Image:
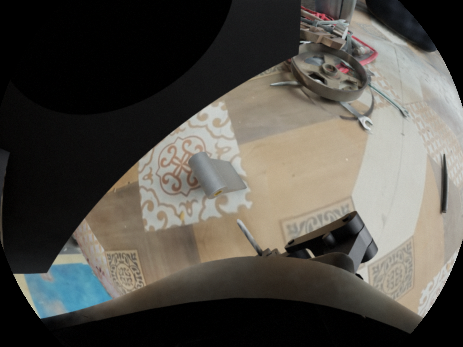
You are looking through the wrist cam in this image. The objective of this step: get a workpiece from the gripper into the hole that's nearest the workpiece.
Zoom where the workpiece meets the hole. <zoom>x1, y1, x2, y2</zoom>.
<zoom>190, 160, 290, 260</zoom>
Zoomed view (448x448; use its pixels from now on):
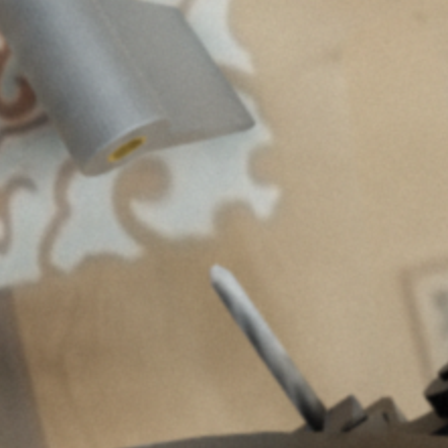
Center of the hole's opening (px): x=127, y=149
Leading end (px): x=212, y=266
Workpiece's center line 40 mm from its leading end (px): x=315, y=414
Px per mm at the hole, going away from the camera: 1.1
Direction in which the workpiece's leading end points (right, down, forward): [-0.55, -0.79, 0.26]
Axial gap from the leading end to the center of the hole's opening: 32.7 mm

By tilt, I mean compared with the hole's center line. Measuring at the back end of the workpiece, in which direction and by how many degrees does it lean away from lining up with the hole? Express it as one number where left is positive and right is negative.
-2°

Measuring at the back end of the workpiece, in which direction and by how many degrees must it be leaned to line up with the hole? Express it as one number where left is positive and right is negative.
+2°

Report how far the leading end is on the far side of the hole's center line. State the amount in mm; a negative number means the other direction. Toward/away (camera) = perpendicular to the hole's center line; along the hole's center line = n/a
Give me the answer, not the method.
-0.6

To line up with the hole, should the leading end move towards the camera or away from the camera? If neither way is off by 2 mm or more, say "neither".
neither
